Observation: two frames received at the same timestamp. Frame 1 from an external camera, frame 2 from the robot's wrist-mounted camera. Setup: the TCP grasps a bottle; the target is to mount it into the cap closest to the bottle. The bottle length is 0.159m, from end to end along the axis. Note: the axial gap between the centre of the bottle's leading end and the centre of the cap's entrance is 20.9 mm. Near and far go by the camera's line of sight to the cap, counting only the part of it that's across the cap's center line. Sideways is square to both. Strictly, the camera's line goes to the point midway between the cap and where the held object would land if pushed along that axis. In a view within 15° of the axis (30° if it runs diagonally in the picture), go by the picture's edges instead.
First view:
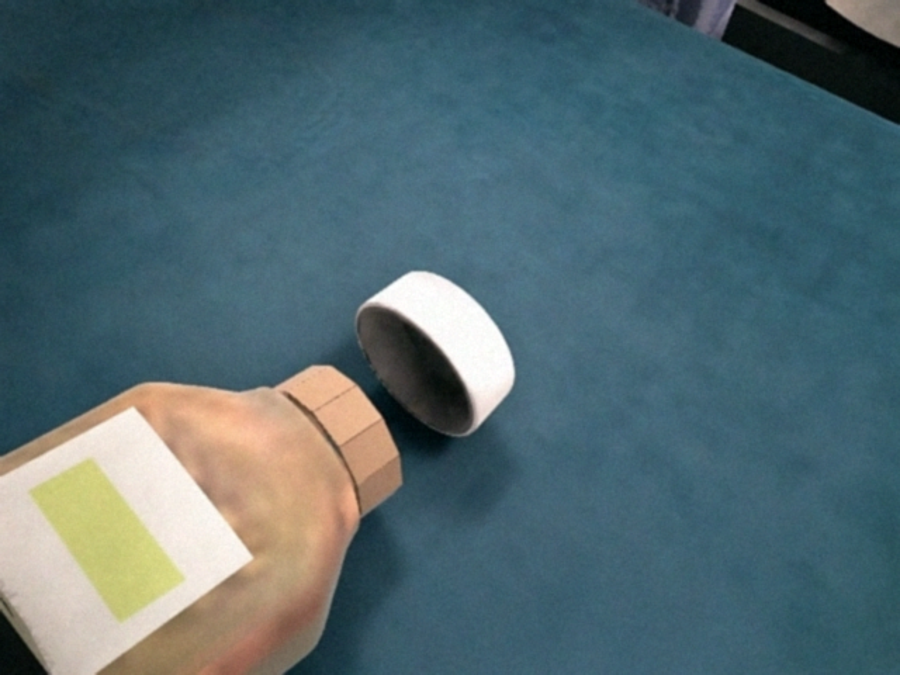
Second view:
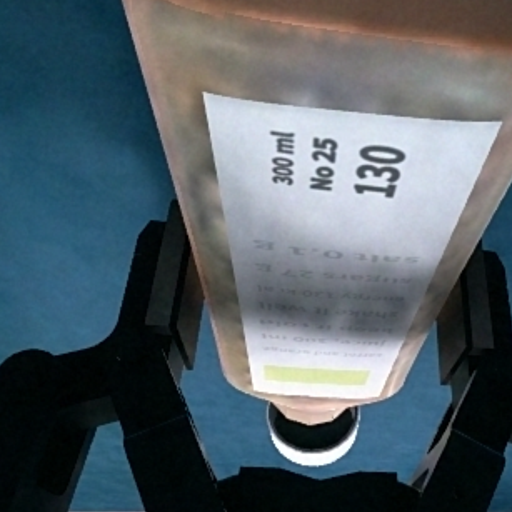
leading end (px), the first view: (351, 430)
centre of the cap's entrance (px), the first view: (412, 372)
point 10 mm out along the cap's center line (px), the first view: (384, 397)
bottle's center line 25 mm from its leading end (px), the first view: (261, 490)
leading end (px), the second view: (311, 383)
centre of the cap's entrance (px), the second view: (313, 410)
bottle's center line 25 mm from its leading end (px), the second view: (314, 358)
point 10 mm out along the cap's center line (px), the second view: (312, 399)
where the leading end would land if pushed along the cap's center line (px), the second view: (313, 407)
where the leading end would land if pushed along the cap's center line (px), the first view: (413, 376)
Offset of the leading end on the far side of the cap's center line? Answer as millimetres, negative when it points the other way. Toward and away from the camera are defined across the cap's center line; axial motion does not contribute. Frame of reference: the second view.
1.8
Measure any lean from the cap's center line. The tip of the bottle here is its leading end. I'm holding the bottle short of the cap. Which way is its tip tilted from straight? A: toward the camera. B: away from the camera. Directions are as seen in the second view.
B
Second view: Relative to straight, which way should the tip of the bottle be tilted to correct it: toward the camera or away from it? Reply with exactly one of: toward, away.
toward
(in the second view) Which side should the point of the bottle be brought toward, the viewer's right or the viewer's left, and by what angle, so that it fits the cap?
The viewer's right, 4°
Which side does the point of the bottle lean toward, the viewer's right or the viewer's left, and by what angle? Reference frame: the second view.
The viewer's left, 4°
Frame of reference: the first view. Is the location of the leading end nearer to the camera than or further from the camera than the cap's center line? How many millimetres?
further, 1.6 mm
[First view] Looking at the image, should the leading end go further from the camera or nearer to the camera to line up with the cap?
nearer
